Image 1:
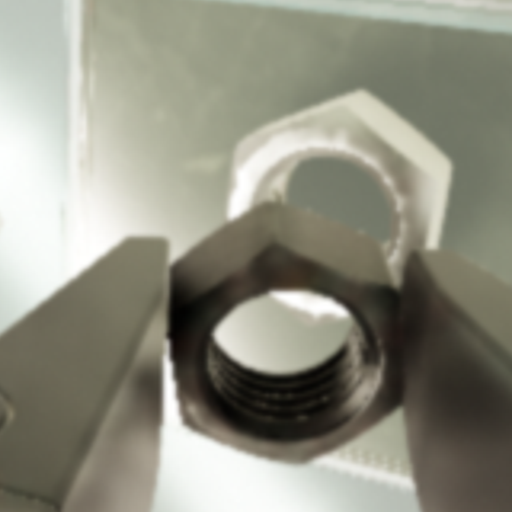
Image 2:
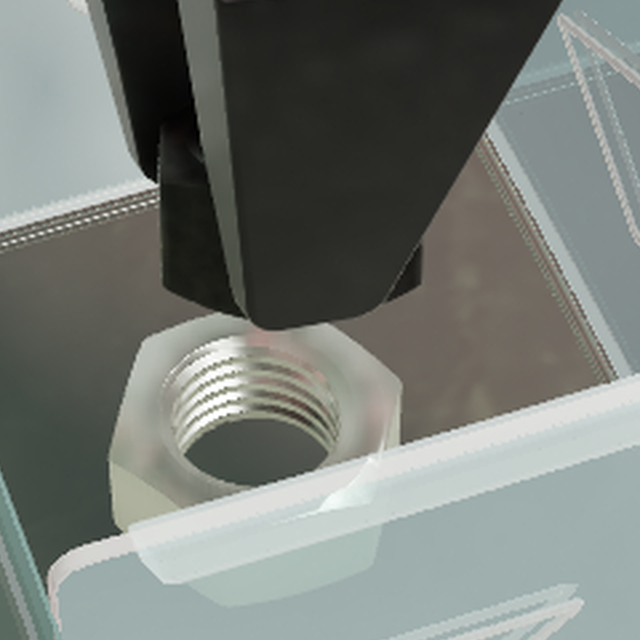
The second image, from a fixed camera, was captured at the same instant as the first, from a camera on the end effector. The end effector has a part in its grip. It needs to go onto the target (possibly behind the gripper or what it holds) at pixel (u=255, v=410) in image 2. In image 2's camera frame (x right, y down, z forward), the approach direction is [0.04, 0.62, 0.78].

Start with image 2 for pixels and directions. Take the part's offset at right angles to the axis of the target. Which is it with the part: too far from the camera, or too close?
Too far from the camera, 1.7 mm.

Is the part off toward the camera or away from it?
away

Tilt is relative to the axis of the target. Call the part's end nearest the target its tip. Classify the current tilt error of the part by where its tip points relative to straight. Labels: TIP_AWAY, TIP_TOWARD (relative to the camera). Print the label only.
TIP_TOWARD

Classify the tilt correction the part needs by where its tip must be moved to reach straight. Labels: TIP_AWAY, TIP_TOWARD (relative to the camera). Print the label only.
TIP_AWAY

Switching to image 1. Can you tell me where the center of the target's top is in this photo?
[322, 222]

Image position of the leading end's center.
[279, 304]

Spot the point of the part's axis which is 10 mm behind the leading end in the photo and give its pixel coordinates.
[286, 357]

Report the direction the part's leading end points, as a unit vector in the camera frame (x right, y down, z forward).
[0.02, -0.45, 0.89]

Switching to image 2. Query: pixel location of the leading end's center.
[291, 262]

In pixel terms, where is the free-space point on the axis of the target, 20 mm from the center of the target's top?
[252, 261]

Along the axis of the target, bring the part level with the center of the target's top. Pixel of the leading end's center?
[292, 394]

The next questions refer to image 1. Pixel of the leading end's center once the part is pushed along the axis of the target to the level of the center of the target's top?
[324, 252]
